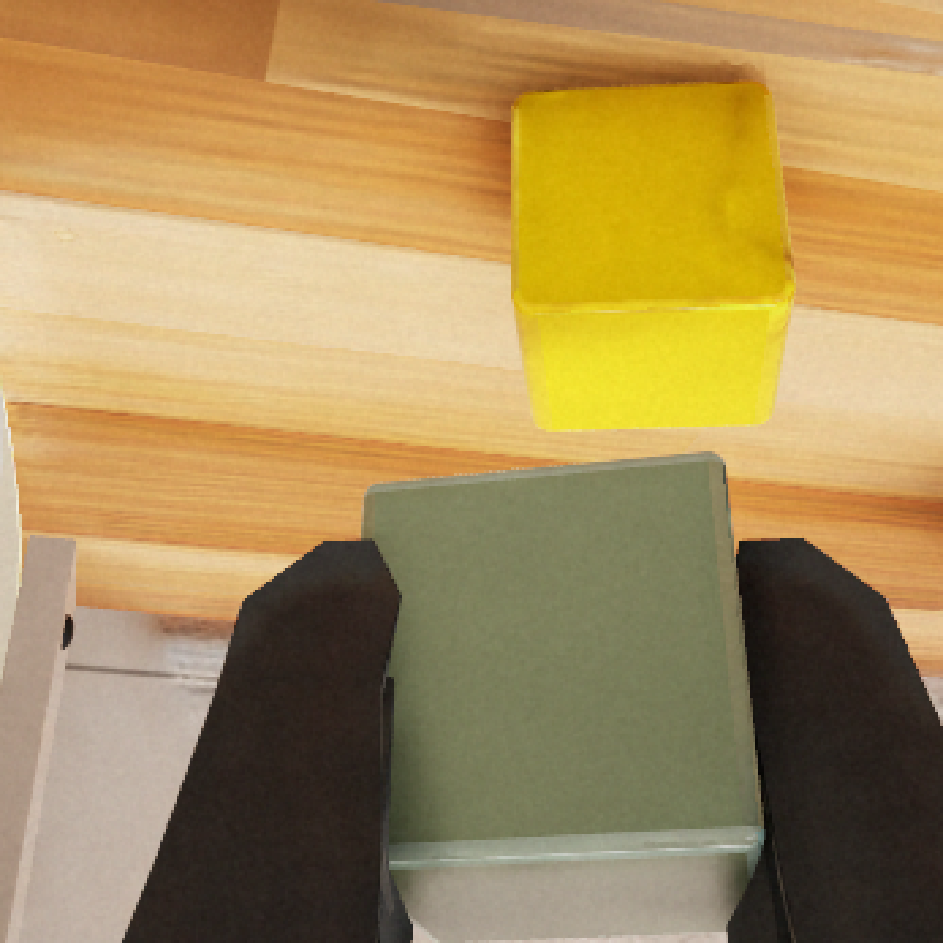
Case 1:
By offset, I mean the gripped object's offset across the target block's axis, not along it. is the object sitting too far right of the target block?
no
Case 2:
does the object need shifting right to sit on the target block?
yes
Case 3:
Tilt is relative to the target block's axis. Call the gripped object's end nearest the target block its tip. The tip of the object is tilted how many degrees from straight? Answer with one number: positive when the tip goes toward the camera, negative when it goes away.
-4°
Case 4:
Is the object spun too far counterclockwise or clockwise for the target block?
Counterclockwise
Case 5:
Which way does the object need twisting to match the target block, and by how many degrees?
Clockwise, 5°
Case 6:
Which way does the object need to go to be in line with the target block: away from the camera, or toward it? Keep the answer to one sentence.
It needs to go away from the camera.
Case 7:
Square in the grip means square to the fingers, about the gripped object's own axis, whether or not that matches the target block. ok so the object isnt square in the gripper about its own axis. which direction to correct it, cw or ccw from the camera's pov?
cw
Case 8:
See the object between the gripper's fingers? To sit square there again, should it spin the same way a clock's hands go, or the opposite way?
It should spin the same way as a clock's hands, by 9°.
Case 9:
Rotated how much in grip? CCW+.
+9°
